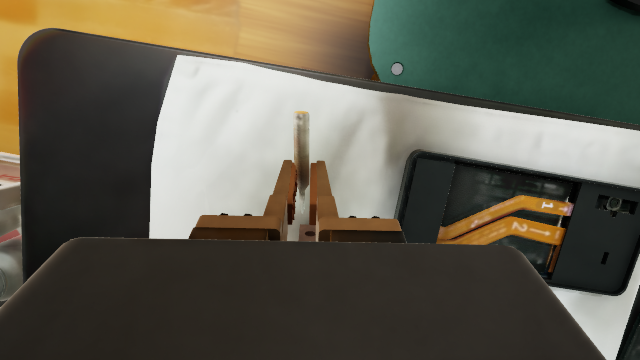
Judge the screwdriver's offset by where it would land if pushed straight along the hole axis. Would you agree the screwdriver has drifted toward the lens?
Yes

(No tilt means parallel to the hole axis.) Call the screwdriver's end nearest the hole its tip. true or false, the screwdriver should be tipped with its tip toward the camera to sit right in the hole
false

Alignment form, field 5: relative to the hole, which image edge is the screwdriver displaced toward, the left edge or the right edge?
Left edge

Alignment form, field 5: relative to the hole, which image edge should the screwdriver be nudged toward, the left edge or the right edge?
Right edge
